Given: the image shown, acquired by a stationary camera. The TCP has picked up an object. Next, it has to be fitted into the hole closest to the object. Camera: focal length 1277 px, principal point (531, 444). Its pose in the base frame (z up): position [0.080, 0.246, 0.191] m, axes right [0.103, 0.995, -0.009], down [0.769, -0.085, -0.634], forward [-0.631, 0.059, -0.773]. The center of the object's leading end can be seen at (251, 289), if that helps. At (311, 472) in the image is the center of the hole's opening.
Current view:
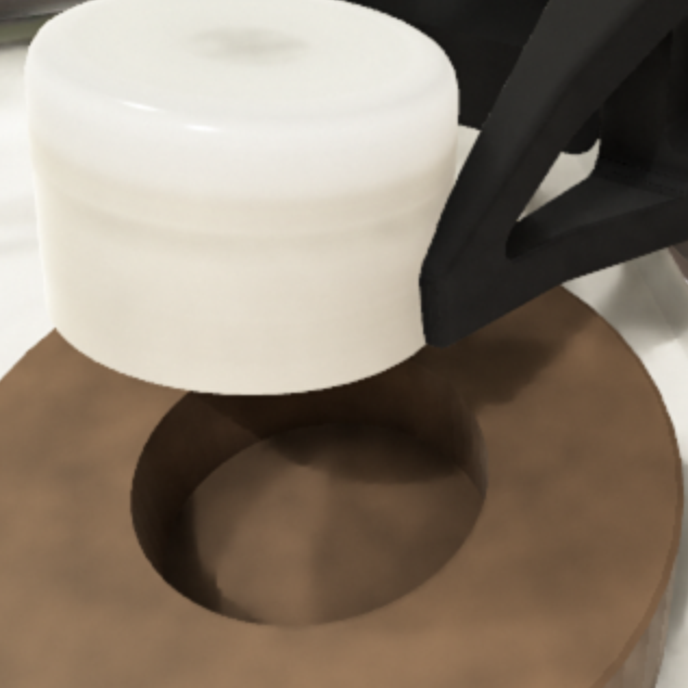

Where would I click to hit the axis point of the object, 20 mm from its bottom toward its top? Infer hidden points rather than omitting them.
(249, 152)
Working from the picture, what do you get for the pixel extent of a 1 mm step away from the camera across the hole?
5.0
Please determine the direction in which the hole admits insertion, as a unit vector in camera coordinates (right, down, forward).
[0.01, 0.63, 0.77]
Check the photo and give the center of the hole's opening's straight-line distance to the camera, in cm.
20.2 cm
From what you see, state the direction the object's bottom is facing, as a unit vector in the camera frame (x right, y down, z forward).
[-0.12, 0.82, 0.56]
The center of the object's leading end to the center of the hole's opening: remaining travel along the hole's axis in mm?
33.3 mm
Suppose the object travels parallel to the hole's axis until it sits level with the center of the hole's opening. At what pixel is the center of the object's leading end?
(288, 442)
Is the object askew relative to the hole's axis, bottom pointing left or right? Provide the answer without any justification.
Left
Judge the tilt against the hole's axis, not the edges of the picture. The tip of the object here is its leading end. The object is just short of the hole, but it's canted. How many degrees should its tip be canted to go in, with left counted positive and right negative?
-11°
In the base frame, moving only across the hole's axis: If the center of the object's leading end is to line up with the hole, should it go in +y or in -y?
+y
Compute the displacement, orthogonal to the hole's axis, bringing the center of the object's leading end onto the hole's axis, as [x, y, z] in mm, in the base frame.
[6.4, 3.6, 0.0]
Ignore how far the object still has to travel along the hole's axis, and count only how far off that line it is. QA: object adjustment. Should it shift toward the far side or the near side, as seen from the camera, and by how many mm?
Near side, 7.0 mm
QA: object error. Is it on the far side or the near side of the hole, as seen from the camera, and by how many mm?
Far side, 7.0 mm
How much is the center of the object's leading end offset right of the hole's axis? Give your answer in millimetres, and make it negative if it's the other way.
-2.3
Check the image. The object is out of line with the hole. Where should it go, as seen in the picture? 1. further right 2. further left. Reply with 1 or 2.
1
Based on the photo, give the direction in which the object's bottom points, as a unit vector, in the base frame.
[0.26, -0.15, -0.95]
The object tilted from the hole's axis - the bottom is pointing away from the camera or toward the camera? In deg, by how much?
14 degrees toward
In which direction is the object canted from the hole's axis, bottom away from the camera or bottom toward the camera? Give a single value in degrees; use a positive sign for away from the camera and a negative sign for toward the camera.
-14
